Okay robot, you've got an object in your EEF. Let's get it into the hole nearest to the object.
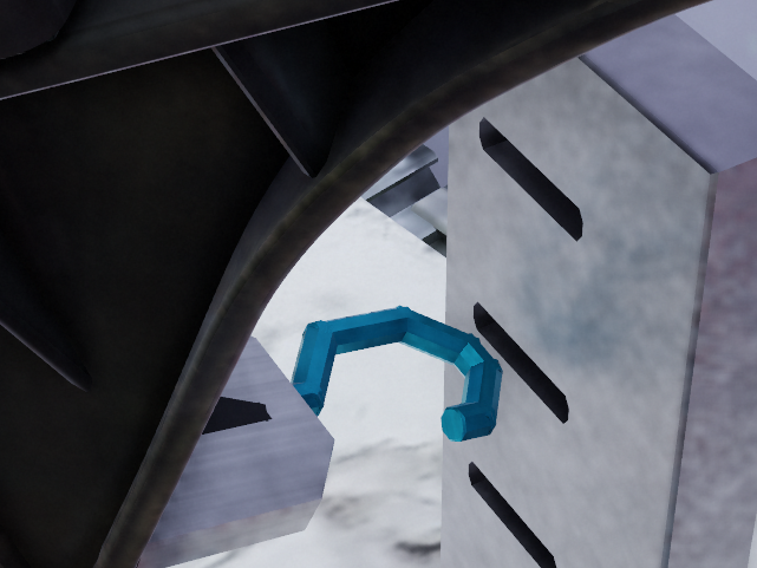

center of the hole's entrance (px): [519, 361]
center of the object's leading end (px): [486, 360]
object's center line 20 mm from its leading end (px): [377, 383]
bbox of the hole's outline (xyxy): [473, 297, 569, 428]
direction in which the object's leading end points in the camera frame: [0.77, -0.14, 0.62]
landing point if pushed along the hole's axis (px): [514, 348]
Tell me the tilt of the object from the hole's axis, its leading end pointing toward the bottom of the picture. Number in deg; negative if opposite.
7
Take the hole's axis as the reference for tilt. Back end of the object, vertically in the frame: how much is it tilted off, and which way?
7°, up
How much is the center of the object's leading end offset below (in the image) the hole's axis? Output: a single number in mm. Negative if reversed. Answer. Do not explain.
-1.9
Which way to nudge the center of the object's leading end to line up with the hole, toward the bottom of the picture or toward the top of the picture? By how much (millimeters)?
1.9 mm down
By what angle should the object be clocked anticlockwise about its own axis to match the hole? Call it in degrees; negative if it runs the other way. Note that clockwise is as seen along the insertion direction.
10
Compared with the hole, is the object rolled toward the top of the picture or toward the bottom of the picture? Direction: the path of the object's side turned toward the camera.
down
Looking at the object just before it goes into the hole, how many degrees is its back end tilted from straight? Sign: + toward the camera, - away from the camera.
+21°
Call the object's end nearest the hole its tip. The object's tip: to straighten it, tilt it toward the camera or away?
Toward, by 21°.
